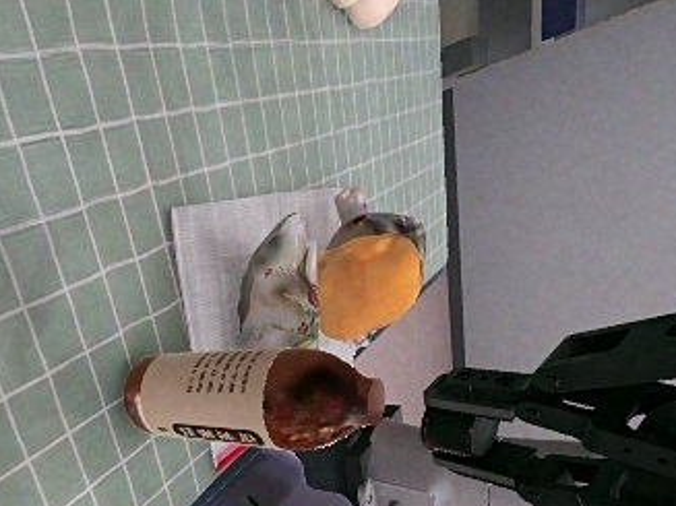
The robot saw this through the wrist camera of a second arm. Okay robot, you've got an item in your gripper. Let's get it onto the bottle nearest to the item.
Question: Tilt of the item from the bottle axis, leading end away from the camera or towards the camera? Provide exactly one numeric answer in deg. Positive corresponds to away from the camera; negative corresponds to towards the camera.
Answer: +11
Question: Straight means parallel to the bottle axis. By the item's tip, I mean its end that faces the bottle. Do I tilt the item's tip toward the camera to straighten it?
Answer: Yes.
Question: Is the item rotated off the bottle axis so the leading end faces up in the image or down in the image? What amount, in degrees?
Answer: Up, 8°
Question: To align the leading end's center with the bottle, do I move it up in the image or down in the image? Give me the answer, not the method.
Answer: Up
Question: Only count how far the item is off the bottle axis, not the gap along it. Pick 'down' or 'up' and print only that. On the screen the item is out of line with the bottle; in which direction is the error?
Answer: down
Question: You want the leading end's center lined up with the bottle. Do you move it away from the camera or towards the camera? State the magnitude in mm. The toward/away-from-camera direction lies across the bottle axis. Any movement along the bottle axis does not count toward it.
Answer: Can't tell exactly from this view: somewhere between 11 mm towards and 2 mm away. I'd look again from closer, or from another side.
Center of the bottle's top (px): [376, 402]
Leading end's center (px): [438, 419]
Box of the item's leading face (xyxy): [419, 388, 456, 450]
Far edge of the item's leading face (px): [454, 421]
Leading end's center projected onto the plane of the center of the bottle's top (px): [381, 416]
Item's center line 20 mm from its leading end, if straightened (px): [487, 422]
